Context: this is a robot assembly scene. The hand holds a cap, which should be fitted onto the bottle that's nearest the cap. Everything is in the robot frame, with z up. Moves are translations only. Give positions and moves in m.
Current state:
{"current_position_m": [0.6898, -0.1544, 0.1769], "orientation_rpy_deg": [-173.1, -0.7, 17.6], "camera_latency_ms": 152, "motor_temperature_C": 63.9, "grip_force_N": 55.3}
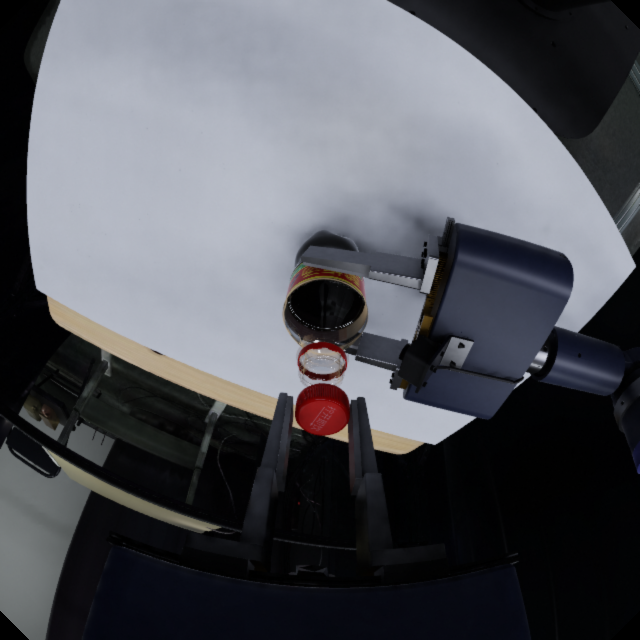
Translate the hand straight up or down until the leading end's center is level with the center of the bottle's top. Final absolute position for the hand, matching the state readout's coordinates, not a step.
[0.6898, -0.1544, 0.1638]
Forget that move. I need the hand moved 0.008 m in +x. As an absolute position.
[0.6978, -0.1544, 0.1769]
